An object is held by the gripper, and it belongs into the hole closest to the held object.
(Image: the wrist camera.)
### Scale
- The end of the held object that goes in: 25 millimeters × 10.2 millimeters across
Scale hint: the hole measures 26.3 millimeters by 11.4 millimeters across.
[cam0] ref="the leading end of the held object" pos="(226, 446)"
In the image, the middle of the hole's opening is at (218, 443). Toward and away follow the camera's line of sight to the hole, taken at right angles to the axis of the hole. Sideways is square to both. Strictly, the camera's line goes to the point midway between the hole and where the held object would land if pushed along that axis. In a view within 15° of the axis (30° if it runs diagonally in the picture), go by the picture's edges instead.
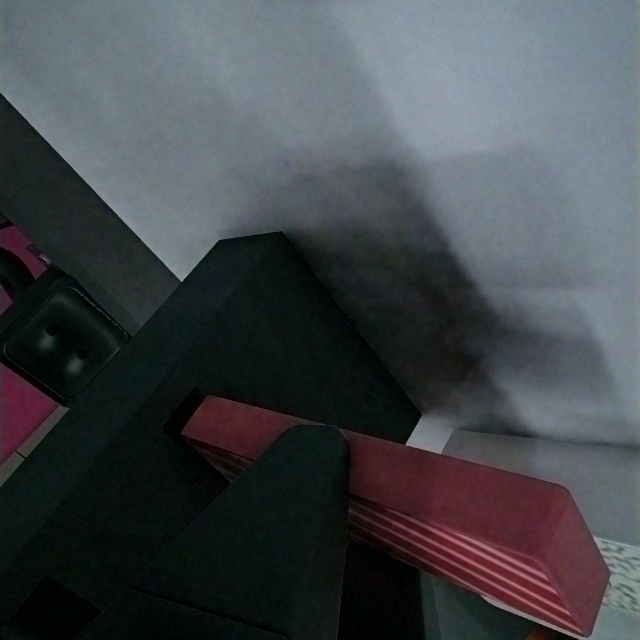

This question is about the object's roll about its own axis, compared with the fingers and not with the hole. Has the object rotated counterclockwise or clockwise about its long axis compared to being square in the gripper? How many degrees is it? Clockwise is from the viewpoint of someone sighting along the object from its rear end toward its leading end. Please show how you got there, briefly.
Across its leading end, its midline runs from (212, 466) to (239, 427)
Square in the fingers, that would run from (212, 467) to (239, 427)
So it's rolled about 1° clockwise
=> 1° clockwise
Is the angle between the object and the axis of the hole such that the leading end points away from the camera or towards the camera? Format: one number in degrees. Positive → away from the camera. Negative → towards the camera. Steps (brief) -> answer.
Leading end at (226, 446)
50 mm back along its center line: (420, 513)
If it were straight, that would be at (403, 504)
The difference has a component of 20.1 px away from the camera
At about 4.09 px/mm, that's 20.1 / 4.09 = 4.9 mm
Its rear end leans asin(4.9 / 50) = 6° that way, so its leading end points towards the camera
=> -6
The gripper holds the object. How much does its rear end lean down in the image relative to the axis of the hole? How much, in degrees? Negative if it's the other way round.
1
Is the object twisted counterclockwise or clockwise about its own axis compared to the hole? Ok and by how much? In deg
1° counterclockwise
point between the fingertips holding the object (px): (369, 479)
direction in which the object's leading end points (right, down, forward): [-0.72, -0.07, 0.69]
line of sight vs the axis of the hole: 34°
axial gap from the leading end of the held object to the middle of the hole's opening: 3.4 mm
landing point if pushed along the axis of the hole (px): (217, 443)
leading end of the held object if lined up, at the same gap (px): (226, 446)
